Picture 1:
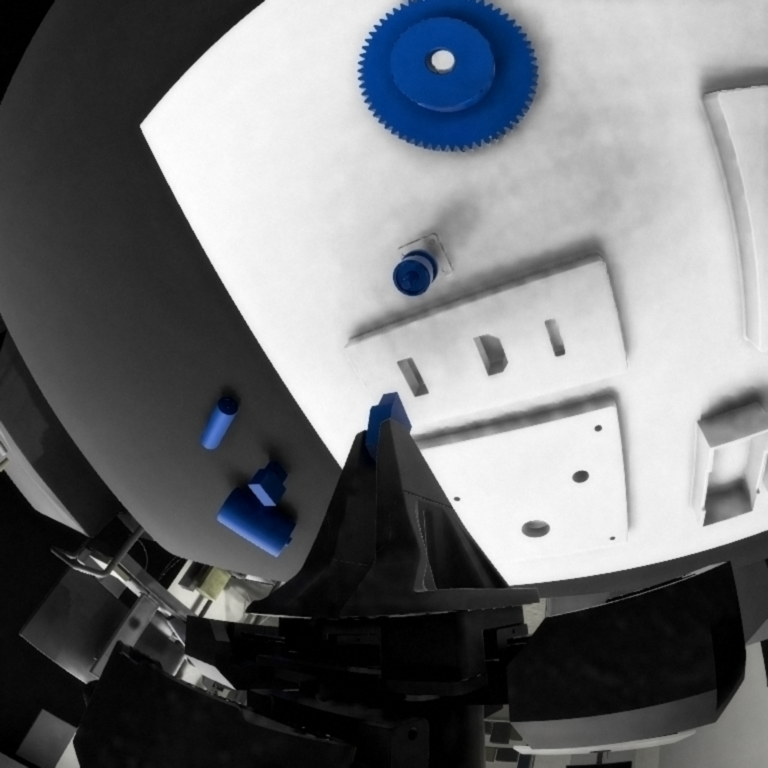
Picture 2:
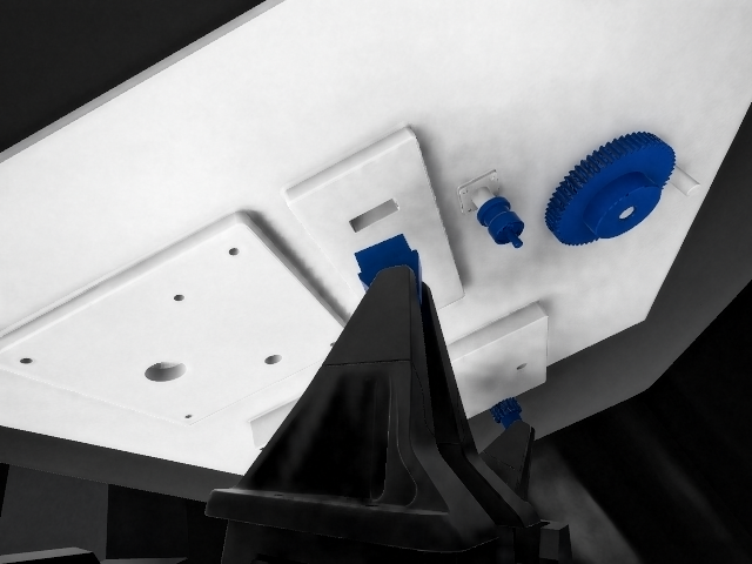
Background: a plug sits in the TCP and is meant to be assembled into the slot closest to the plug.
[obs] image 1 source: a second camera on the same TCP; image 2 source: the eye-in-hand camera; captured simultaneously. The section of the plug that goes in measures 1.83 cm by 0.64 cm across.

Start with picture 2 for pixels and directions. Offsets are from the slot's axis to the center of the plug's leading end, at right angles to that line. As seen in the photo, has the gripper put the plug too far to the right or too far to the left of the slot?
It has put it too far to the left.
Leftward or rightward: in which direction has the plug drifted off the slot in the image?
Leftward
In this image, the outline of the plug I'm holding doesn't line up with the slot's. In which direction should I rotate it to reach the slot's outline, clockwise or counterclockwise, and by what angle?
Counterclockwise, 6°.
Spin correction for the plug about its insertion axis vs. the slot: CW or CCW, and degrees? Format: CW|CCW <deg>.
CCW 6
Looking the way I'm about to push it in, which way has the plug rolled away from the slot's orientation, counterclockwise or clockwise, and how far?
Clockwise, 6°.
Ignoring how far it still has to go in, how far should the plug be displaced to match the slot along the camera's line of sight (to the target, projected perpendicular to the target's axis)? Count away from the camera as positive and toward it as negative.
+4 mm
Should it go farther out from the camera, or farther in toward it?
Farther out from the camera, 4 mm.
